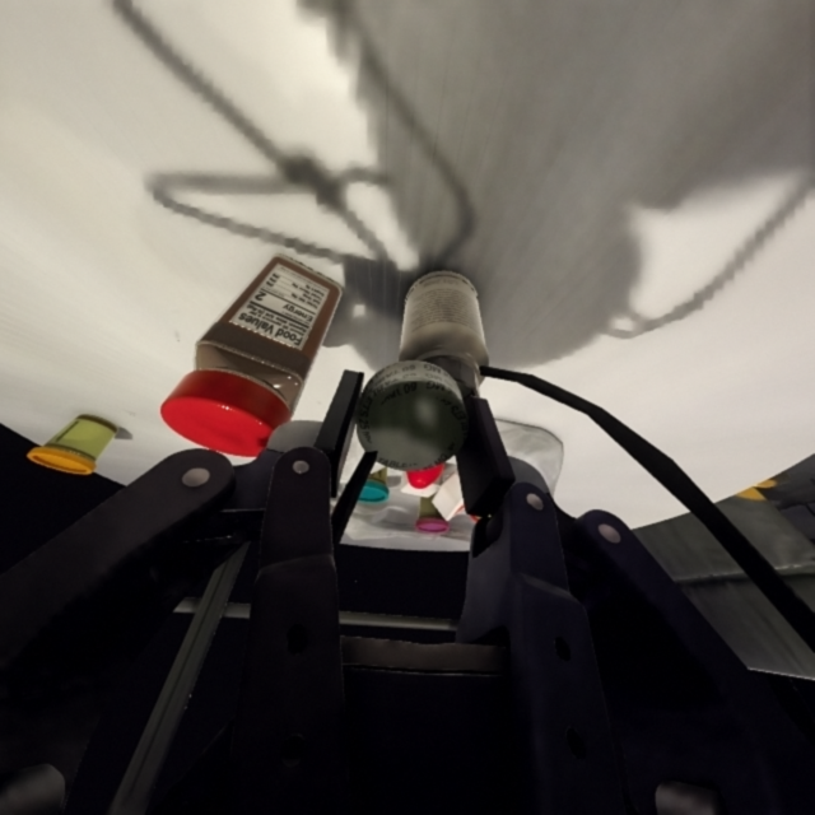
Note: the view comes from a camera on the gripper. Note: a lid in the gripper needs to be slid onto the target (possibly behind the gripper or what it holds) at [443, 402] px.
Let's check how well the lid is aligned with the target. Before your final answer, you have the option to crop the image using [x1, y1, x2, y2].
[290, 270, 520, 500]
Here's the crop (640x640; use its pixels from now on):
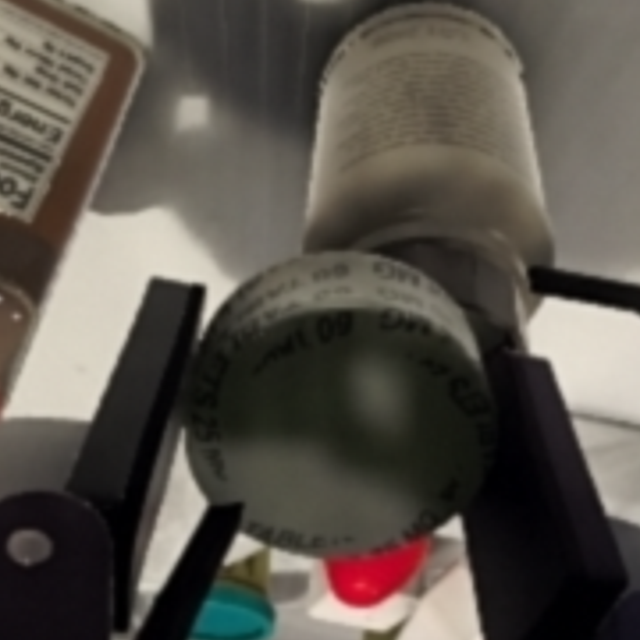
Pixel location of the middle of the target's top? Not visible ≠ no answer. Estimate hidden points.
(426, 368)
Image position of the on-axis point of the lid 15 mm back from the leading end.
(341, 448)
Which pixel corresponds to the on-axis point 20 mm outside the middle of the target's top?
(429, 471)
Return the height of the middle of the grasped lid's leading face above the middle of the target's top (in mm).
15.6 mm
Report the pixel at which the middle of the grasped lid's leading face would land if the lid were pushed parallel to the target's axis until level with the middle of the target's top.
(342, 304)
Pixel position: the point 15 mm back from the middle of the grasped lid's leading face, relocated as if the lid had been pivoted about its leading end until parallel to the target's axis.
(330, 477)
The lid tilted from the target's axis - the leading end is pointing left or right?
left
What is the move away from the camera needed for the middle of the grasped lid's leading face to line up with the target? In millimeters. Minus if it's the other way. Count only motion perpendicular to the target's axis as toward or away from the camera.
15.3
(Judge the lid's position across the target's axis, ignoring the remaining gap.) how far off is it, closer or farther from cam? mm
closer, 15.3 mm
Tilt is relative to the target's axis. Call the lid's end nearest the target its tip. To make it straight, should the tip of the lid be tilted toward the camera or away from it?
The tip should be tilted 21° toward the camera.
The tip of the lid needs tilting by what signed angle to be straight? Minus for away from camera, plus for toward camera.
+21°
